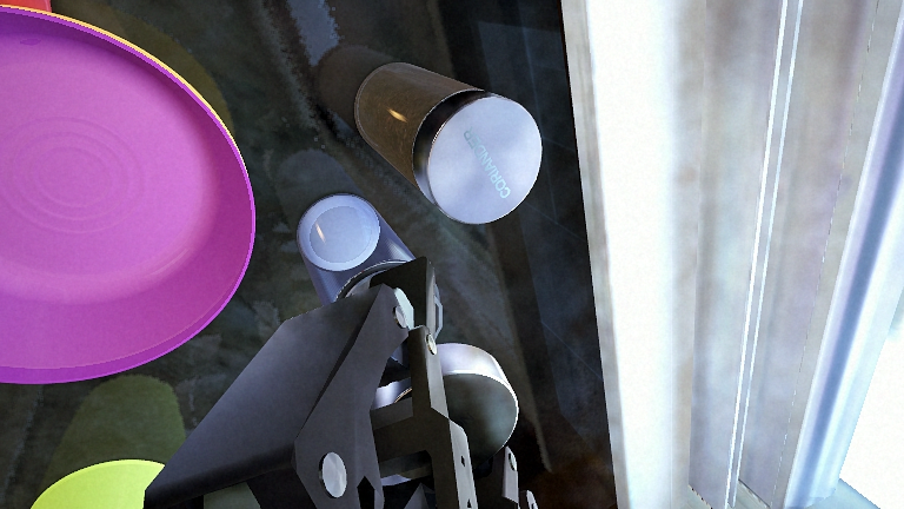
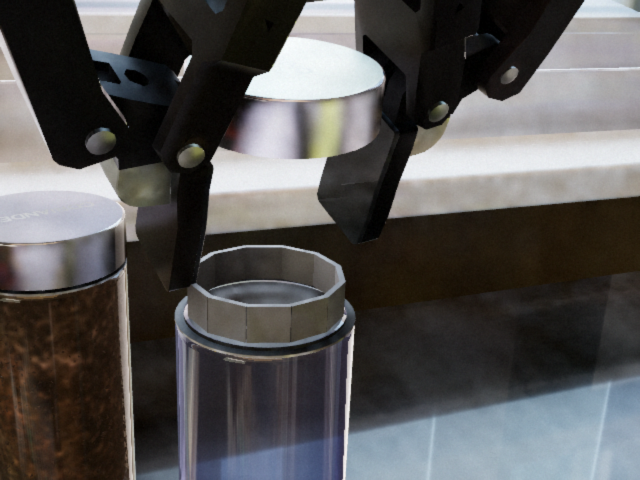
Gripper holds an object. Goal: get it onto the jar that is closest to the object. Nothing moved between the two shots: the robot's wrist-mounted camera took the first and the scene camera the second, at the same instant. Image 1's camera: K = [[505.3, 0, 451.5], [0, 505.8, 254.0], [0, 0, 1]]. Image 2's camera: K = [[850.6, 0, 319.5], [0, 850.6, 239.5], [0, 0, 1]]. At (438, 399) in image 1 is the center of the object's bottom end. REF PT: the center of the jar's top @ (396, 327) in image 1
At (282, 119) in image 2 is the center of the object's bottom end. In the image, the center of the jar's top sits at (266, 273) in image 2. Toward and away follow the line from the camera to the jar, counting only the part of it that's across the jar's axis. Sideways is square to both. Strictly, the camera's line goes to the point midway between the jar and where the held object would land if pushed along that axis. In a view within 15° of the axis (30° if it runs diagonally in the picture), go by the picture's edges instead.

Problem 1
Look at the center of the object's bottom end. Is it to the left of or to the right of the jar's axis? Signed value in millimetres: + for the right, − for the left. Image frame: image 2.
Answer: 2.9

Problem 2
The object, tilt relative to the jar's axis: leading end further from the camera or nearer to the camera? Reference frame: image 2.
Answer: further

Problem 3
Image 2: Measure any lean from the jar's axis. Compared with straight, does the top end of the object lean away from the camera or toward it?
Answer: toward

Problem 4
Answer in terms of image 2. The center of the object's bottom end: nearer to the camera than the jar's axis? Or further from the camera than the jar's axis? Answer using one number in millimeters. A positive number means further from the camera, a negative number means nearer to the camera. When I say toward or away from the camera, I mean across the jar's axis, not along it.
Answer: 1.2

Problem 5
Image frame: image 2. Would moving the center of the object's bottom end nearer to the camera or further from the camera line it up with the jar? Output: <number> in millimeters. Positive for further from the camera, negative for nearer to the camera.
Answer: -1.2

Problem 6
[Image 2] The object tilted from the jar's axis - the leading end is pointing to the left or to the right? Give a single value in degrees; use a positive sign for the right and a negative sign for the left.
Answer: -1.4
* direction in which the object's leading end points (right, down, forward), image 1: [-0.27, -0.47, 0.84]
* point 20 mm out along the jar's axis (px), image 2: (268, 192)
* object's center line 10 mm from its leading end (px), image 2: (285, 75)
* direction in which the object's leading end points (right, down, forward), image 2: [-0.07, 0.87, 0.49]
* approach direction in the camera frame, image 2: [-0.04, 0.93, 0.36]
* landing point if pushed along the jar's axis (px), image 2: (278, 271)
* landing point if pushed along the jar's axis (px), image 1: (399, 333)

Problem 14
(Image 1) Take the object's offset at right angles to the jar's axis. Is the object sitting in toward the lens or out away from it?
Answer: out

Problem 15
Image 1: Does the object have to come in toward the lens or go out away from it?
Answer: in
